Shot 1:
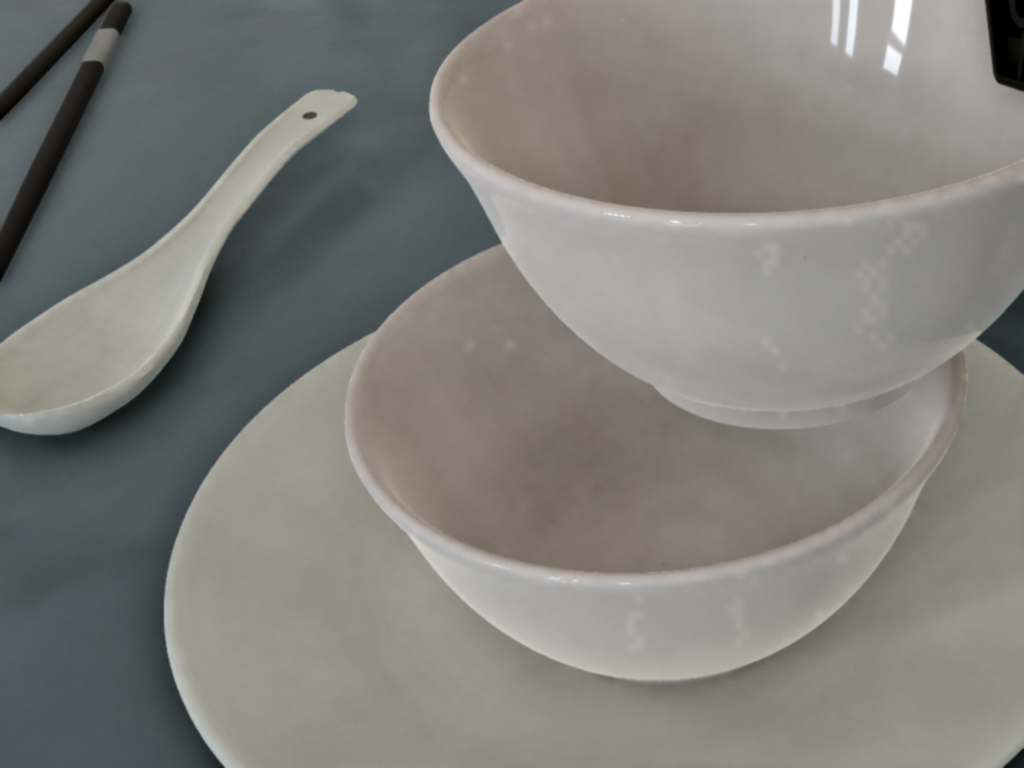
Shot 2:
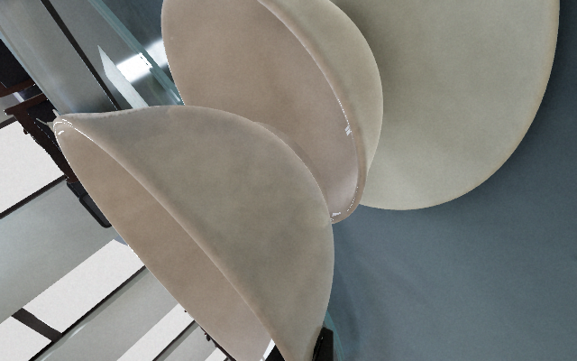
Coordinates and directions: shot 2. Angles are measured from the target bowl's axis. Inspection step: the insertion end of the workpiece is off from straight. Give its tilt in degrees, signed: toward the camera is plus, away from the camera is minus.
-5°

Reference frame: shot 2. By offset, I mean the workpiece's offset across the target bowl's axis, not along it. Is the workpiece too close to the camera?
Yes.

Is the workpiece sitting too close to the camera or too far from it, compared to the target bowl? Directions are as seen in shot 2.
Too close

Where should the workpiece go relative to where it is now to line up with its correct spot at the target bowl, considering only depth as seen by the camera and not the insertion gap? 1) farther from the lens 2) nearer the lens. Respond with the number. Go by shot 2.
1

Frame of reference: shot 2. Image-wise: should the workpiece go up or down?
Up

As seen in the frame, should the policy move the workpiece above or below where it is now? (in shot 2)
Above
